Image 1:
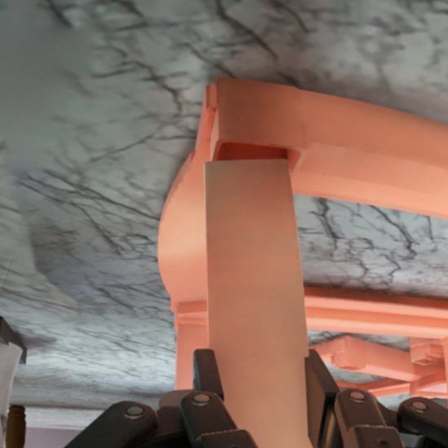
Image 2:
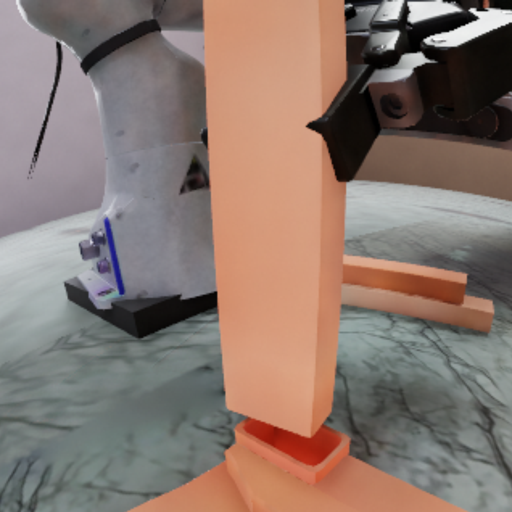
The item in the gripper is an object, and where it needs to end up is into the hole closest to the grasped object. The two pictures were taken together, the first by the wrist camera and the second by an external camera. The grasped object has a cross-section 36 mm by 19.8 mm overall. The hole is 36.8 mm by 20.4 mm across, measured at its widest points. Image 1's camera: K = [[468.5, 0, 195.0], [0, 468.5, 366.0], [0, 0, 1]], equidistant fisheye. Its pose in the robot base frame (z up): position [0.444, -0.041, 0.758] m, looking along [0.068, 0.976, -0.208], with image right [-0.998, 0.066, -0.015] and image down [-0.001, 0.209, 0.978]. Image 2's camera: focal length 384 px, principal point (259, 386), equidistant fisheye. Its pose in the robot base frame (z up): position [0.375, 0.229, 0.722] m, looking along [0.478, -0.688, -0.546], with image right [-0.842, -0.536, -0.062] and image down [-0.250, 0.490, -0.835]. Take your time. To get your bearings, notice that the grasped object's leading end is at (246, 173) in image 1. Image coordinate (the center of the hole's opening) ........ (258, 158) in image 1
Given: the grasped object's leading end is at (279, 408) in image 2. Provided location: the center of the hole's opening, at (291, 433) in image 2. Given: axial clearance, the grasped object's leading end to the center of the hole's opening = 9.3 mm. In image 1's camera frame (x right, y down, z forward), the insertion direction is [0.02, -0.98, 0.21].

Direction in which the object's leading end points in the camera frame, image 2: [0.02, 0.84, 0.54]
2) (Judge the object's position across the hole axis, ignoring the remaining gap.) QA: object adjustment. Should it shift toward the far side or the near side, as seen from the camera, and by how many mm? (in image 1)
Far side, 2 mm
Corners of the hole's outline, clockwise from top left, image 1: (220, 140), (303, 150), (291, 175), (214, 167)
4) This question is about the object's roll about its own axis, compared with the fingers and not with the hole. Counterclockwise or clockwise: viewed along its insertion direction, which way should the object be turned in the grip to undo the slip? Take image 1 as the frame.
It should be turned clockwise in the grip.
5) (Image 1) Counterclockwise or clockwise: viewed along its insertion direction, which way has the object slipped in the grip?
It has slipped counterclockwise in the grip.
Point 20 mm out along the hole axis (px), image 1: (260, 195)
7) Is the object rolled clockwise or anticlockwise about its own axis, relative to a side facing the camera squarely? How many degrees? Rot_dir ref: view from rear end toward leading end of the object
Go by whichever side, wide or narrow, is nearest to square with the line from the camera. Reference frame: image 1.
3 degrees clockwise
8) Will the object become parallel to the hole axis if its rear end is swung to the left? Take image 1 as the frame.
Yes
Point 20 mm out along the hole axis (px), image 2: (290, 390)
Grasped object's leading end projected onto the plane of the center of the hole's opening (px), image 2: (279, 427)
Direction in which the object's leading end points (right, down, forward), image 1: [-0.01, -0.97, 0.23]
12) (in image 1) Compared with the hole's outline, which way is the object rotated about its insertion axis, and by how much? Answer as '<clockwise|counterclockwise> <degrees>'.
counterclockwise 11
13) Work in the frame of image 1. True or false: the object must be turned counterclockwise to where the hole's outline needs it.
False
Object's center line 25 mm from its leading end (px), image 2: (279, 349)
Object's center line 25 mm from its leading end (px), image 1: (249, 221)
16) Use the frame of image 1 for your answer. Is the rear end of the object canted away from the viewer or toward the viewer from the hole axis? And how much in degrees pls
1 degree toward
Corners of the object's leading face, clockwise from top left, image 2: (224, 408), (252, 383), (333, 408), (311, 438)
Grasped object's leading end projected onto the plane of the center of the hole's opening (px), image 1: (245, 157)
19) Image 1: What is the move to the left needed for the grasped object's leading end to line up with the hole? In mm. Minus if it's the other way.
-6
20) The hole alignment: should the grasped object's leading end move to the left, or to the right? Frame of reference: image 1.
Right
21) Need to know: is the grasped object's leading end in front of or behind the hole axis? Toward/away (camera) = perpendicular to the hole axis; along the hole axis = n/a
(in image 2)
Behind
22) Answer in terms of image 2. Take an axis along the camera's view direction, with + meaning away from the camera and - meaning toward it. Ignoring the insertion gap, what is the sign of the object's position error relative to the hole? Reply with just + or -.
+
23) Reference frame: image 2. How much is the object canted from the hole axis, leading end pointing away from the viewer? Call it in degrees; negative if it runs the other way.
0
